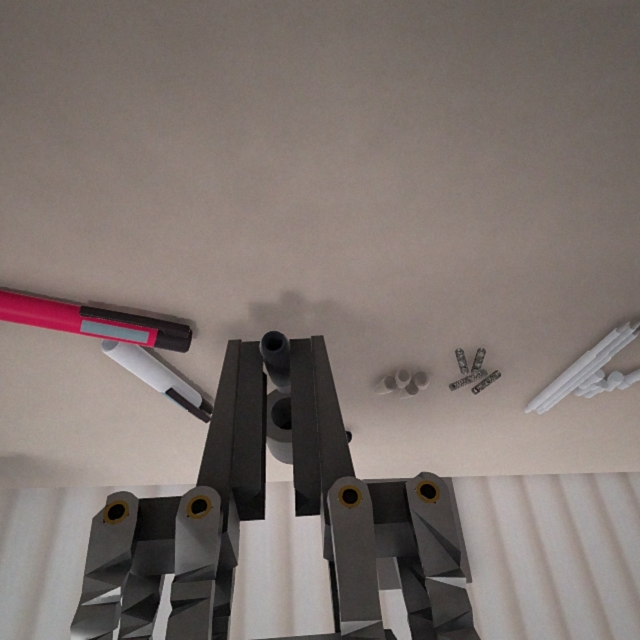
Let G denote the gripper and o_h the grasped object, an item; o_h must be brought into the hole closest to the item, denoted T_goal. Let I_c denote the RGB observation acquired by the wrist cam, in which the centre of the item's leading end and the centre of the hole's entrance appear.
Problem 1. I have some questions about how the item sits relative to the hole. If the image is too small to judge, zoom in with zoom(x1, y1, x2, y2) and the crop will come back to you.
zoom(210, 310, 380, 480)
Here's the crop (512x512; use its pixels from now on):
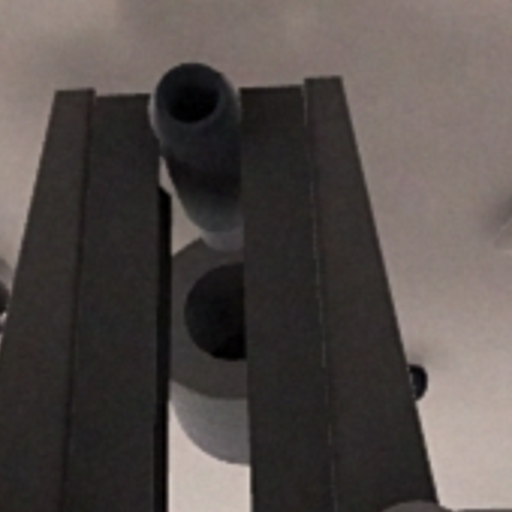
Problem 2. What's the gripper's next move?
Tilt the item's back end 9 degrees further from the camera, pivoting on its leading end. Move the item 3.8 mm nearer to the camera. Then push it straight in.
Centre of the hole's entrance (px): [235, 310]
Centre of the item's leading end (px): [227, 224]
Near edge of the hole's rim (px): [245, 359]
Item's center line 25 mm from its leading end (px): [212, 169]
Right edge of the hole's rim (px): [286, 298]
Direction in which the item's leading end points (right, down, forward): [0.01, 0.41, 0.91]
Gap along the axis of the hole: 22.2 mm
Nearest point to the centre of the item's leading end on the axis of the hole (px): [221, 251]
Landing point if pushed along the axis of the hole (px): [240, 285]
